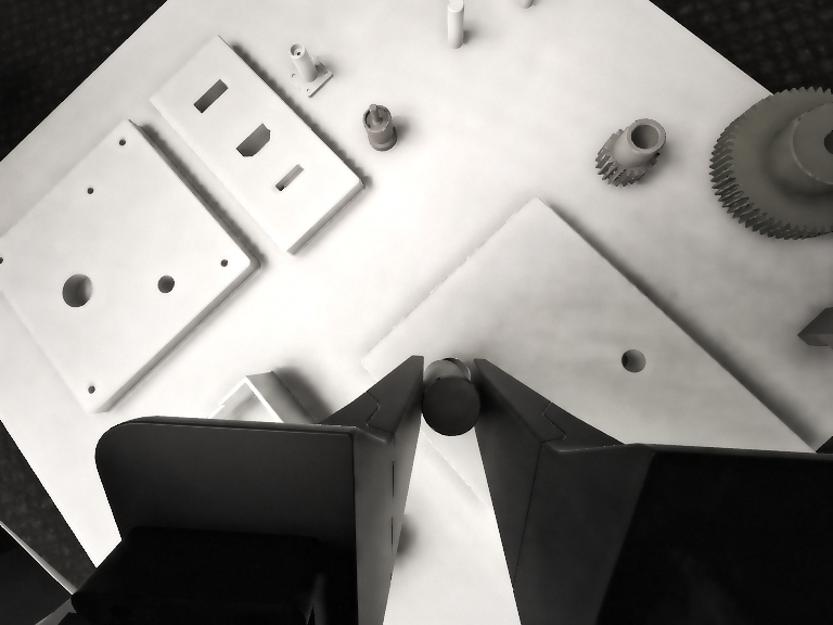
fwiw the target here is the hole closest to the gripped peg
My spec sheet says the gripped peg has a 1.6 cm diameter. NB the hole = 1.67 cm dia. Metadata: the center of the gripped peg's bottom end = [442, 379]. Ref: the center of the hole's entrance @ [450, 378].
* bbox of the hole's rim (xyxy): [430, 357, 470, 398]
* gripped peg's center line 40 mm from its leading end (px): [448, 398]
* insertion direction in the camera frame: [0.11, 0.10, 0.99]
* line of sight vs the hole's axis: 5.5°
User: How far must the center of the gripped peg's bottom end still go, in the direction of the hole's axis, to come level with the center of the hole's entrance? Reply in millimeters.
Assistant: Unclear from nearly end-on: roughly 0 to 11 mm. A look from the side would settle it.
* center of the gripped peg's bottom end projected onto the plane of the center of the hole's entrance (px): [442, 378]
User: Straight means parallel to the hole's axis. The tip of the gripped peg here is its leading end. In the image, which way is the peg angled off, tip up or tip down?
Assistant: Tip up
